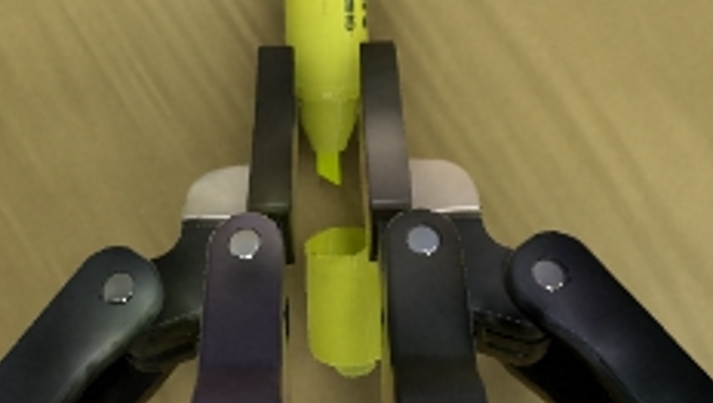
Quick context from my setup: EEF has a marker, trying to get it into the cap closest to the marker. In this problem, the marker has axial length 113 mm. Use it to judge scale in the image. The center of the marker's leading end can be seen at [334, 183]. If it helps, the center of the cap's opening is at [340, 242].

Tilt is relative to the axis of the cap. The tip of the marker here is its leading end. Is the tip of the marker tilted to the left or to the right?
The tip is tilted to the left.

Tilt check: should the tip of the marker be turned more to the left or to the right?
right

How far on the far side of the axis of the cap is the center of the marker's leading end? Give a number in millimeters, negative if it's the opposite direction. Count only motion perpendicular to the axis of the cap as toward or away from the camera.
1.7

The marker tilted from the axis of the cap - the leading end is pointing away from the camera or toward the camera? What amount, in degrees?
0°

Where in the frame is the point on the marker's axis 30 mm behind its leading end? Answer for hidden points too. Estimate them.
[331, 43]

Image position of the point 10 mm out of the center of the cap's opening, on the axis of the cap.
[334, 196]

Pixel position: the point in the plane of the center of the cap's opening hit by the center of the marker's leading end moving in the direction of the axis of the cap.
[341, 238]

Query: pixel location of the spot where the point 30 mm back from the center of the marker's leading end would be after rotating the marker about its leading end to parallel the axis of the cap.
[316, 44]
